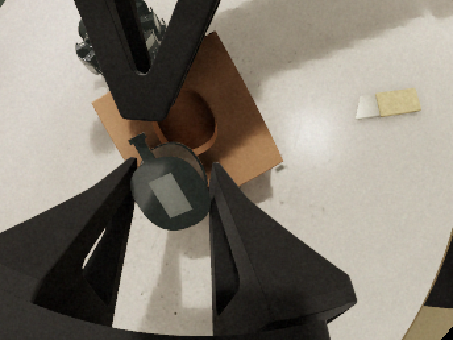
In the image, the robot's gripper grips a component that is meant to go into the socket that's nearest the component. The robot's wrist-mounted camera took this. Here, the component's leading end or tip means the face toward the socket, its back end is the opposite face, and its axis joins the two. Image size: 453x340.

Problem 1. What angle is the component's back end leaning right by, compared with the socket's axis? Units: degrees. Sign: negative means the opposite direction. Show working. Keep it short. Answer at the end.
Leading end at [174, 176]
20 mm back along its center line: [170, 196]
If it were straight, that would be at [169, 196]
The difference has a component of 0.8 px right
At about 2.58 px/mm, that's 0.8 / 2.58 = 0.3 mm
Its back end leans asin(0.3 / 20) = 1° that way, so its leading end points left
Final answer: 1
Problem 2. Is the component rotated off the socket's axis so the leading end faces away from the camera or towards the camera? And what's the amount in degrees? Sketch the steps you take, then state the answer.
Leading end at [174, 176]
20 mm back along its center line: [170, 196]
If it were straight, that would be at [169, 196]
The difference has a component of 0.2 px towards the camera
At about 2.19 px/mm, that's 0.2 / 2.19 = 0.1 mm
Its back end leans asin(0.1 / 20) = 0° that way
Final answer: 0 degrees
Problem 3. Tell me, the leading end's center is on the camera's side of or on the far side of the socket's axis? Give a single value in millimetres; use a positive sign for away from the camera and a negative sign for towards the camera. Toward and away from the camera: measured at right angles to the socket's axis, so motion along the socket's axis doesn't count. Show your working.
Leading end at [174, 176], socket at [184, 123]
Gap along the axis ≈ 9.9 mm
Pushed straight in, it lands at [175, 168]
Its miss has a component of 45.3 px away from the camera
Scale that way ≈ 1.94 px/mm
Offset = 45.3 / 1.94 = 23.4 mm
Final answer: 23.4
